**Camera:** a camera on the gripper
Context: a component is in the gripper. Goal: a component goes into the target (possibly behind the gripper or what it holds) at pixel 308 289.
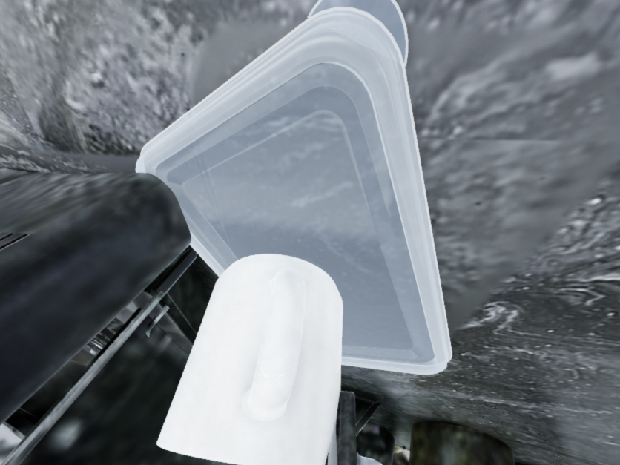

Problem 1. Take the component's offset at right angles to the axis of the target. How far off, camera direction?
4.6 mm too close to the camera.
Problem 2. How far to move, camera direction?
4.6 mm away from the camera.
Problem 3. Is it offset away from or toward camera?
Toward
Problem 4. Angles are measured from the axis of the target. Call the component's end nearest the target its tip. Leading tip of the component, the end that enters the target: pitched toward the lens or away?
Toward the lens
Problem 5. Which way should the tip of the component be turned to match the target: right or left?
Right
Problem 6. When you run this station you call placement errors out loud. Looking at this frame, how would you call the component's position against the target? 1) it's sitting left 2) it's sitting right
1
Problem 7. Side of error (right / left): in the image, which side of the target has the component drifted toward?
Left
